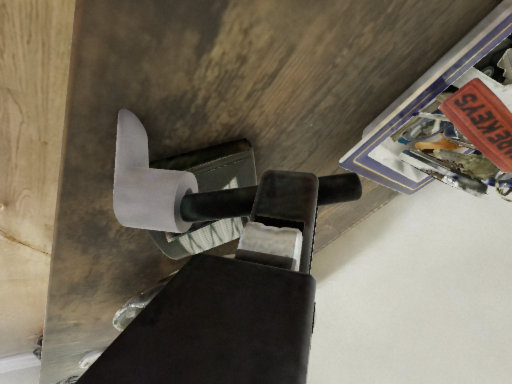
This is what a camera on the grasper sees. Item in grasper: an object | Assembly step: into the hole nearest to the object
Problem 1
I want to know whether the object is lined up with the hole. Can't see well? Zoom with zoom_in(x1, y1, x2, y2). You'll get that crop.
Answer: zoom_in(140, 160, 280, 300)
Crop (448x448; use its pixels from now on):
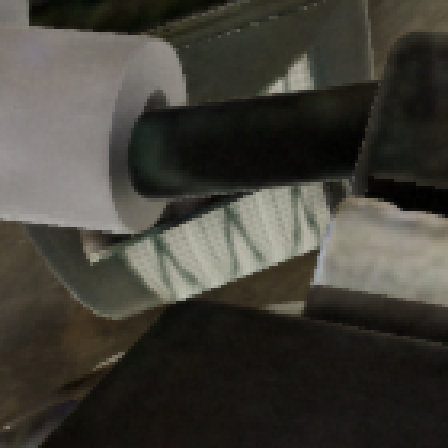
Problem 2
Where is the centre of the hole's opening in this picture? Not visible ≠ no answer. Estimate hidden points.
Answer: (152, 135)
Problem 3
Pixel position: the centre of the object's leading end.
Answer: (138, 156)
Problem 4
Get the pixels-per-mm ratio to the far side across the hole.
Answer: 2.7
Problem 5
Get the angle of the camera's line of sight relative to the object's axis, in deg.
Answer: 65°
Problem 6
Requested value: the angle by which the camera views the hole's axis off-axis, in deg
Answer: 68°
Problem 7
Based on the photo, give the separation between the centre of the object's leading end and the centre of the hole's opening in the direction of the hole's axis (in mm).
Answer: 1.9 mm
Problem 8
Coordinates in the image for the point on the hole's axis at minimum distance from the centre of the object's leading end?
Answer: (164, 136)
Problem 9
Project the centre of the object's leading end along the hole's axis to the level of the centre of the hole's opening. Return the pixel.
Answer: (125, 155)
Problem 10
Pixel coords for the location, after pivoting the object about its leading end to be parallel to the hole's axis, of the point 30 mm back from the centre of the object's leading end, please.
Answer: (359, 180)
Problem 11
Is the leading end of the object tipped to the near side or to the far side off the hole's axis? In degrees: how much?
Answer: Far side, 3°
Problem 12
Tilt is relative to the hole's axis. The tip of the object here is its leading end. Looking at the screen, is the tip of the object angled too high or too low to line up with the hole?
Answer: Too low
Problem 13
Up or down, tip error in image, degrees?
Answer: Down 13°
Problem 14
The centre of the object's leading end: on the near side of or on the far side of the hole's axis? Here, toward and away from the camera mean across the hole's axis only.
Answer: Near side
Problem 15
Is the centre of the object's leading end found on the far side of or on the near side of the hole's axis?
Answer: Near side
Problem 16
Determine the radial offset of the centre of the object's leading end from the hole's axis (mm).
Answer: 9.1 mm
